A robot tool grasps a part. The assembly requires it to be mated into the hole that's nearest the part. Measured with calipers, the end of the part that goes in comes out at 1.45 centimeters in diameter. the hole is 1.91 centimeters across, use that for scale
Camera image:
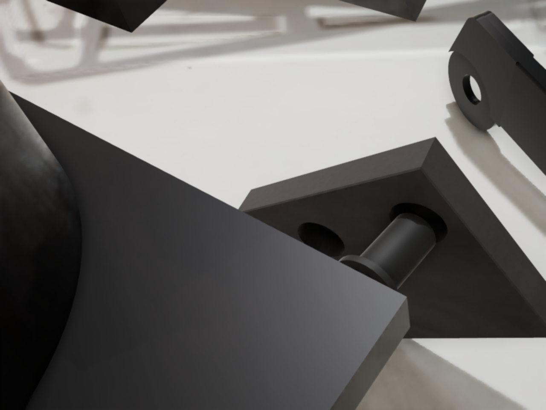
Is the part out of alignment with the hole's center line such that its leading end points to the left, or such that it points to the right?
right

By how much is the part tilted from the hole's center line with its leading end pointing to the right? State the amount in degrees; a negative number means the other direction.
13

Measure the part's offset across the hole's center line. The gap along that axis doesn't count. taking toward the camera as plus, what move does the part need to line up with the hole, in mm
-0.9 mm

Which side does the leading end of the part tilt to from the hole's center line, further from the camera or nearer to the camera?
further

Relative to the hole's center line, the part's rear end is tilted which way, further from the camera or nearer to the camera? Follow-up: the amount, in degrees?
nearer, 7°

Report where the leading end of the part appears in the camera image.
[414, 232]

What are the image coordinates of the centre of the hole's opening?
[417, 223]

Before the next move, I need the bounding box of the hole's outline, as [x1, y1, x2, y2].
[389, 202, 447, 243]

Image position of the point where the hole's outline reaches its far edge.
[410, 239]

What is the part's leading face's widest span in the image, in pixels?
47 px

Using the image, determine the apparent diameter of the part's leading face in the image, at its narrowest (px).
30 px

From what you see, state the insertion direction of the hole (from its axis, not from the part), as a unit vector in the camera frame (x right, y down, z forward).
[0.45, -0.73, 0.52]

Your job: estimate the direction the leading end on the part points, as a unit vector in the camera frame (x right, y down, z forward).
[0.63, -0.54, 0.56]

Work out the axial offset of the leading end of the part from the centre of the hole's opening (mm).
4.2 mm

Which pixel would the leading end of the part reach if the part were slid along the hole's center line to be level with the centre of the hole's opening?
[419, 222]

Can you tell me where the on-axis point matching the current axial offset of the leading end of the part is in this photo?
[413, 233]
